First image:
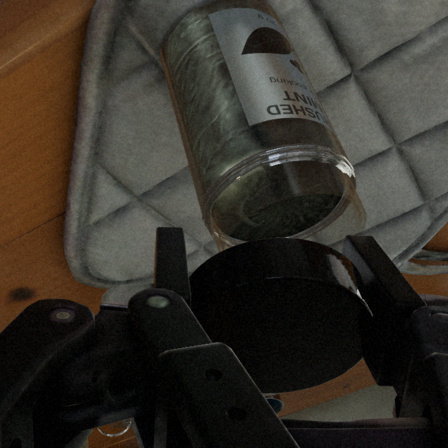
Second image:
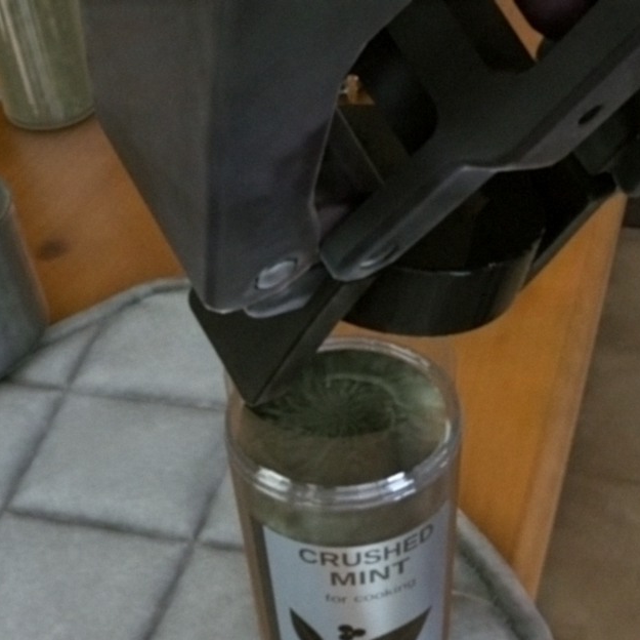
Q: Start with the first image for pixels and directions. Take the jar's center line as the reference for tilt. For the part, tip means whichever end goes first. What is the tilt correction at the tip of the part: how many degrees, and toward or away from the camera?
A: 13° toward the camera
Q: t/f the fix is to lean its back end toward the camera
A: false
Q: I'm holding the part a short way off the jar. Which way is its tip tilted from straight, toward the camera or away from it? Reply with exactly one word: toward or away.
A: away
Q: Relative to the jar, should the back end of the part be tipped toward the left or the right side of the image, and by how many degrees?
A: Toward the right side, 6 degrees
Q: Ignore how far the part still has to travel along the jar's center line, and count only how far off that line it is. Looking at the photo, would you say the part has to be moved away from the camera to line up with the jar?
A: Yes
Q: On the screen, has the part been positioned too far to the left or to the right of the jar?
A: It has been positioned too far to the left.
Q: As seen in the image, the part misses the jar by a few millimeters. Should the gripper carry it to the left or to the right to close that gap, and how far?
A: To the right, 10.5 mm
